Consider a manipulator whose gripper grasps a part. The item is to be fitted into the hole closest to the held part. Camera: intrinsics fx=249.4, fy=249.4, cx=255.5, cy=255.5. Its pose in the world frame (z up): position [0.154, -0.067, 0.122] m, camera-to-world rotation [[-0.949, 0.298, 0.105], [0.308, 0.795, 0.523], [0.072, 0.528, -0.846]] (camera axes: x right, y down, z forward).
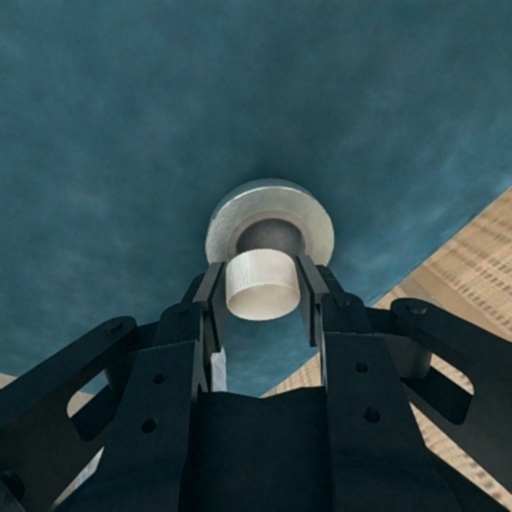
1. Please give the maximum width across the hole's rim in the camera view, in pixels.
71 px

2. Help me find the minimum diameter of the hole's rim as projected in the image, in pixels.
60 px

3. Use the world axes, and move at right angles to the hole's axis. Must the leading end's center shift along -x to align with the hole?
Yes

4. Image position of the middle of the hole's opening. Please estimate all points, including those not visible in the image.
[270, 250]

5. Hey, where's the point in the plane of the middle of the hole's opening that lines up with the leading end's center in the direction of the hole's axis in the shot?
[257, 256]

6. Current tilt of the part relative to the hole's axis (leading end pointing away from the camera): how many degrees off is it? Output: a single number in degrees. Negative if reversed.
-18.1

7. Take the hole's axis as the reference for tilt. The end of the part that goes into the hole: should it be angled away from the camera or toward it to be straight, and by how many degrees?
Away from the camera, 18.1°

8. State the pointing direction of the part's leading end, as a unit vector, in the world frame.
[-0.08, -0.30, -0.95]

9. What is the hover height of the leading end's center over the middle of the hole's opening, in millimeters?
14 mm

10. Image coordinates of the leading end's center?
[260, 271]

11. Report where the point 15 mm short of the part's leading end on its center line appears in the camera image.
[263, 299]

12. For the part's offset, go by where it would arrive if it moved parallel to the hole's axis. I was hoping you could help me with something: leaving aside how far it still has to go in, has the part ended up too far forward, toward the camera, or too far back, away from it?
back

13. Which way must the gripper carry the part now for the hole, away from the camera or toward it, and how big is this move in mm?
Toward the camera, 2 mm.

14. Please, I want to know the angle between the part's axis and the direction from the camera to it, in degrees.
54.1°

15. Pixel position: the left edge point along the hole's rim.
[236, 257]

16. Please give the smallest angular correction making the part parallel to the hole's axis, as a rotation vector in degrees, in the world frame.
[18, -5, 0]

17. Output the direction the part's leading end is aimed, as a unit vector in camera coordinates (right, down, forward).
[-0.08, -0.77, 0.64]

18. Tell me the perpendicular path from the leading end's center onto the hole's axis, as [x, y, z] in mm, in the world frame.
[-7.0, -0.6, 0.0]

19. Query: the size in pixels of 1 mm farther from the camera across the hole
1.7

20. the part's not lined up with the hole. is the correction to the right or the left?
to the right

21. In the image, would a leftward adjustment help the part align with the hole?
No
